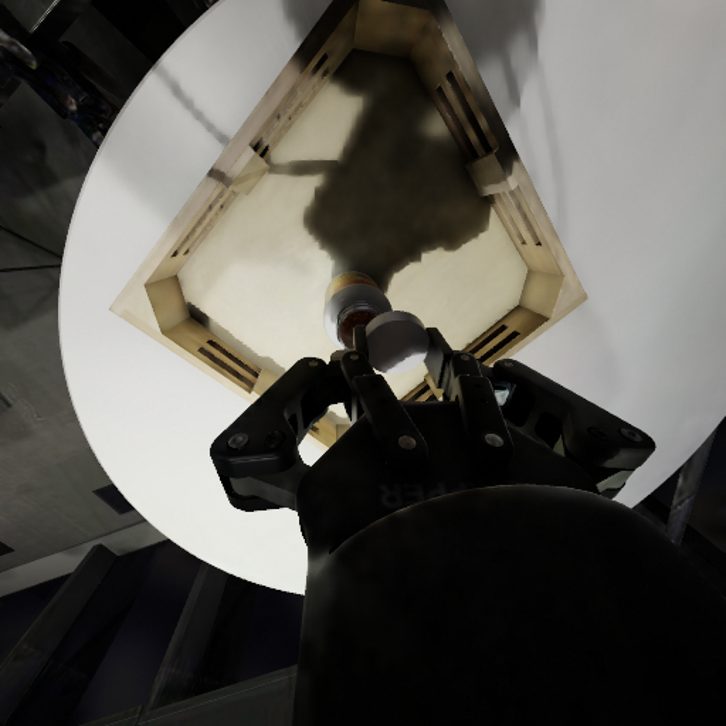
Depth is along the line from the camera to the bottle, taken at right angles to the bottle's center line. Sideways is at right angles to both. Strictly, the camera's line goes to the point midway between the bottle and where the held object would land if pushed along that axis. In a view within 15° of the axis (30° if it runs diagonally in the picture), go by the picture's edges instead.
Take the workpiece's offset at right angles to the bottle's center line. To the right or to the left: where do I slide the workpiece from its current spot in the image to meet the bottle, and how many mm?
To the left, 17.8 mm

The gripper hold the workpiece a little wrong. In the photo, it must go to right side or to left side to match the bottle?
Left side

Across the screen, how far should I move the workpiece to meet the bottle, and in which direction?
17.8 mm to the left

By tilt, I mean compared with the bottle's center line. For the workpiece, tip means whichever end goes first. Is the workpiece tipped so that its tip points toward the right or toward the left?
Its tip points toward the right.

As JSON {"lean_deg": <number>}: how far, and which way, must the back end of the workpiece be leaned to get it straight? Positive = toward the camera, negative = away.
{"lean_deg": 9}

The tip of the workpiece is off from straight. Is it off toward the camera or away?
toward

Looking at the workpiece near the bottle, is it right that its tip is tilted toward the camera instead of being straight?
Yes
